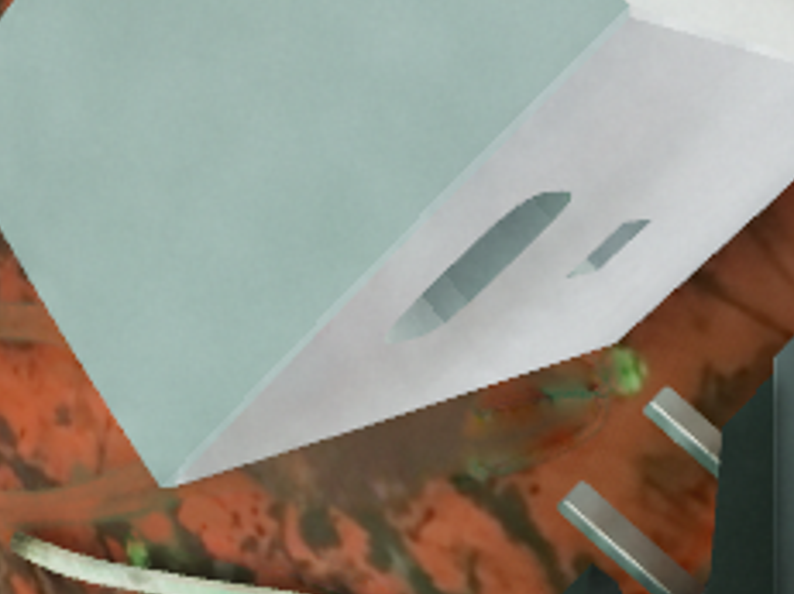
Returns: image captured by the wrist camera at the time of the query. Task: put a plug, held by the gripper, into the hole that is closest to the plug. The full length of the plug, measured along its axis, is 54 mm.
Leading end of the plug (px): (610, 446)
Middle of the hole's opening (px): (477, 268)
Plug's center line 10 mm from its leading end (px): (690, 517)
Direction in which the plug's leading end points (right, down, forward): [-0.75, -0.65, 0.12]
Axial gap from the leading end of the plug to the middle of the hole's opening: 21.3 mm
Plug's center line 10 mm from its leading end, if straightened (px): (677, 529)
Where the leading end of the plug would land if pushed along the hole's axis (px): (473, 273)
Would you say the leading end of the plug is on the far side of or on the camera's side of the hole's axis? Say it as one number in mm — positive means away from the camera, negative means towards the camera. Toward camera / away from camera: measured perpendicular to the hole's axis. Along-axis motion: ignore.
0.3
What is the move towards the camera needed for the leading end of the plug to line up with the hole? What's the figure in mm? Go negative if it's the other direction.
0.3
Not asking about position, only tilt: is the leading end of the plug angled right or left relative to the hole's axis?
Left
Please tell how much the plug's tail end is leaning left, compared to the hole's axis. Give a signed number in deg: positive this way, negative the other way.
-9
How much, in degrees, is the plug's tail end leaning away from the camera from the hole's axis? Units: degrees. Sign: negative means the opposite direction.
4
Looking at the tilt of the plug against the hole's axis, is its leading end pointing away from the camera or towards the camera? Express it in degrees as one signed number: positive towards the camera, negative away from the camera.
4
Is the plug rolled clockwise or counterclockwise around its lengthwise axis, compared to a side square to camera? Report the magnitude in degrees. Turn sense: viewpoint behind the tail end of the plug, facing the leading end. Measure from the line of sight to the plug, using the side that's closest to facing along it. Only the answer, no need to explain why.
Counterclockwise, 23 degrees
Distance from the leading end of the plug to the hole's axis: 0.7 mm
